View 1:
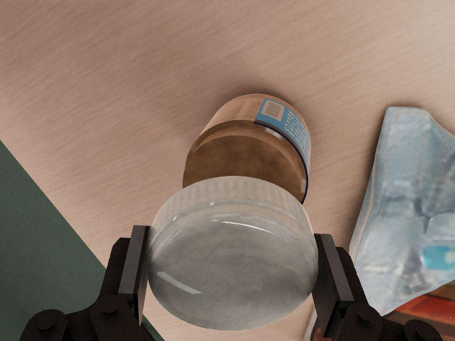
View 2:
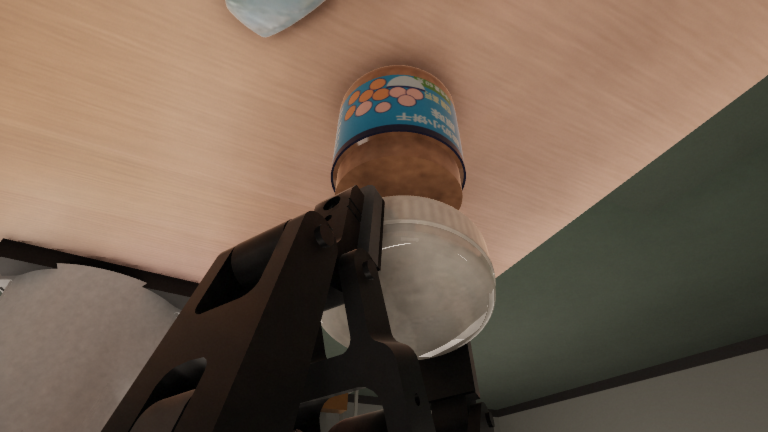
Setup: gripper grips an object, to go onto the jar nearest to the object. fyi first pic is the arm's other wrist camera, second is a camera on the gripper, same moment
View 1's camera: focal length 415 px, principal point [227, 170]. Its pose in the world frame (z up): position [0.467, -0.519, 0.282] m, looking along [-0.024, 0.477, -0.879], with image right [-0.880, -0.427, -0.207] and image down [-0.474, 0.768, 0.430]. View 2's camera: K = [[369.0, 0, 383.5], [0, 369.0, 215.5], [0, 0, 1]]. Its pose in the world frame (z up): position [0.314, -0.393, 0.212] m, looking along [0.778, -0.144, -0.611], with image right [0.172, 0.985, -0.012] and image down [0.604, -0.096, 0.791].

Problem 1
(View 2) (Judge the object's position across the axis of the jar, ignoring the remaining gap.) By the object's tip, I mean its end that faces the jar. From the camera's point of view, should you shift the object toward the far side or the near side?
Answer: The far side
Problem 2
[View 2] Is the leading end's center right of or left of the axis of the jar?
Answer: Right
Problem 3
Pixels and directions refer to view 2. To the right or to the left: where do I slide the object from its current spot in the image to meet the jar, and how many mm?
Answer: To the left, 1 mm
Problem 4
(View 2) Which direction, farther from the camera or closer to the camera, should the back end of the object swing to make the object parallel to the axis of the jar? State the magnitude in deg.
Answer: 16 deg farther
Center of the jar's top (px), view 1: [240, 191]
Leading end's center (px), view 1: [231, 239]
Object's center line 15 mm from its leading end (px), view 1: [232, 265]
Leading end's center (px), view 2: [401, 265]
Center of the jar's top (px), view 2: [398, 202]
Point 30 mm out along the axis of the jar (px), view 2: [398, 255]
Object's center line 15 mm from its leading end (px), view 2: [402, 292]
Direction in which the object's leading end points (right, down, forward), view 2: [0.02, -0.59, 0.81]
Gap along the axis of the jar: 38 mm
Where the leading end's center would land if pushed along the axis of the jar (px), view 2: [400, 196]
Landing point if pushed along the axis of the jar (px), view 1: [245, 197]
